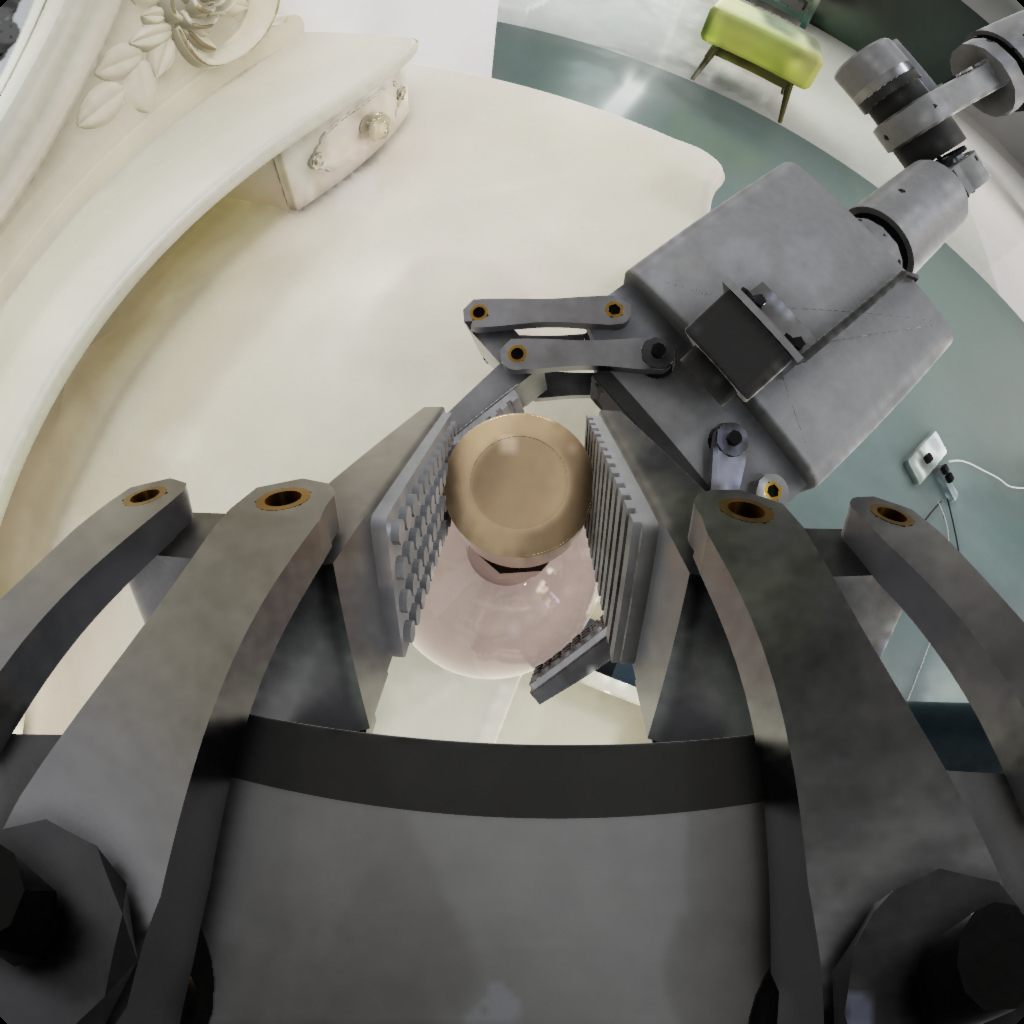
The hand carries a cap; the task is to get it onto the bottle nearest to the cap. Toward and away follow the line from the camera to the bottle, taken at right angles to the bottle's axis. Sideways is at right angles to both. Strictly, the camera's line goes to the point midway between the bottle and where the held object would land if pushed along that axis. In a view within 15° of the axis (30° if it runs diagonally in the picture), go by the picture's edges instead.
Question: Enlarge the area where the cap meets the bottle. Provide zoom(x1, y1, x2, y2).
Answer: zoom(430, 360, 660, 590)
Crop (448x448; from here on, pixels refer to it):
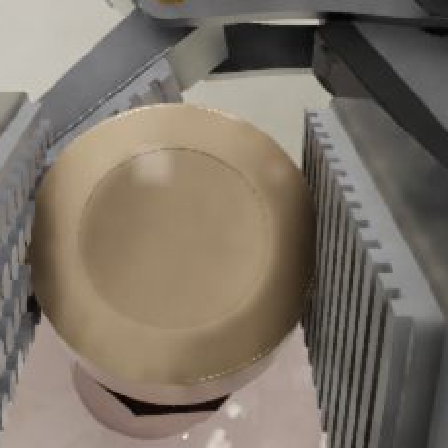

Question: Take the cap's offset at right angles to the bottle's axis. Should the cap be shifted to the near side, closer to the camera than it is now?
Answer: Yes

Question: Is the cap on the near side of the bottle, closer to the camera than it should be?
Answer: No

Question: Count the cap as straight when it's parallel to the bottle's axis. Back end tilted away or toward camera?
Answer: toward

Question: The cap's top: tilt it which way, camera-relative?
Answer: Away from the camera.
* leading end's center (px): (175, 275)
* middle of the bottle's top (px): (170, 317)
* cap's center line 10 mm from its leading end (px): (174, 249)
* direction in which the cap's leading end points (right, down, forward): [0.03, 0.24, 0.97]

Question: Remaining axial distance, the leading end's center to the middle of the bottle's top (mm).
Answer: Hard to tell from nearly end-on: roughly 0 to 11 mm. A look from the side would settle it.
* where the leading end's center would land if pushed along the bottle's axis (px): (170, 287)
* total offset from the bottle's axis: 3.6 mm
